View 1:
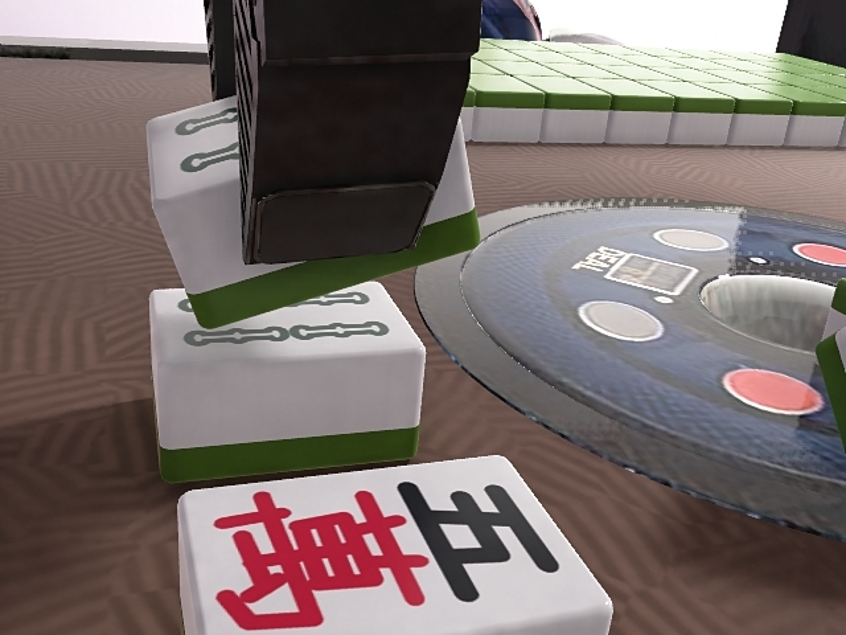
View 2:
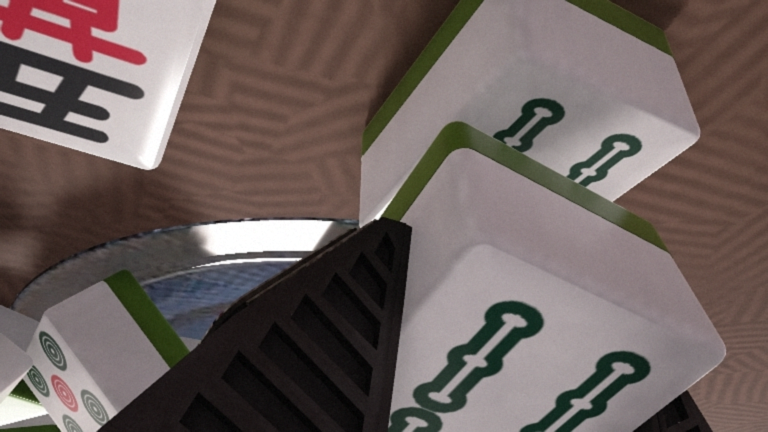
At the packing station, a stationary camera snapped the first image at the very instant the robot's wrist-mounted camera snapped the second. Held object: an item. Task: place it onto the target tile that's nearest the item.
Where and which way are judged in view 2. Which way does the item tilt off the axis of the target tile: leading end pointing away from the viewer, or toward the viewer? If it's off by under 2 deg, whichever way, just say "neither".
Away

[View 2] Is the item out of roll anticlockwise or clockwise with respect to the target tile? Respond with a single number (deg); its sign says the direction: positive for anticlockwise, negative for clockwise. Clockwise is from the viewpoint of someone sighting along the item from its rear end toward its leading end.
-2

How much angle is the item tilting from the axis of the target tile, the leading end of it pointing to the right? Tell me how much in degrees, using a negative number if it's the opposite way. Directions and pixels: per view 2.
-5

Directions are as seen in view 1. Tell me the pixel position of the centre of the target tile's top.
(283, 316)

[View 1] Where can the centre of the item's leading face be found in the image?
(326, 242)

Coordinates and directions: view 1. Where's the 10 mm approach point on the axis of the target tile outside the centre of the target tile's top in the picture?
(284, 268)

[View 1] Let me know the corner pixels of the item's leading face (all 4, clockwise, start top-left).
(187, 235), (427, 165), (485, 249), (201, 336)

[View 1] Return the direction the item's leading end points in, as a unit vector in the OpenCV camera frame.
[0.17, 0.79, 0.59]

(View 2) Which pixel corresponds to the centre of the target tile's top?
(513, 190)

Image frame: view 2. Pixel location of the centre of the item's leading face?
(457, 290)

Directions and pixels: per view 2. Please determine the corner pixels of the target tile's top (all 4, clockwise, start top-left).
(521, 47), (710, 137), (508, 279), (353, 233)

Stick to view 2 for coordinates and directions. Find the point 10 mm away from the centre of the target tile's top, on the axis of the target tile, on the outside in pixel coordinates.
(520, 240)

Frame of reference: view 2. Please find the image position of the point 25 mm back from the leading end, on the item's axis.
(480, 428)

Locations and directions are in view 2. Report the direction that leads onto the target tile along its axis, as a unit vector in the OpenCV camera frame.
[0.01, -0.82, 0.58]

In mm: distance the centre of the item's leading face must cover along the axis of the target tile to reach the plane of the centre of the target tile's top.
18.3 mm

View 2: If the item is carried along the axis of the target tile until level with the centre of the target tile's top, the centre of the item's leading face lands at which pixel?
(451, 195)

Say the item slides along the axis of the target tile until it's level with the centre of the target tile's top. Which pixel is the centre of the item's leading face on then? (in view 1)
(322, 332)
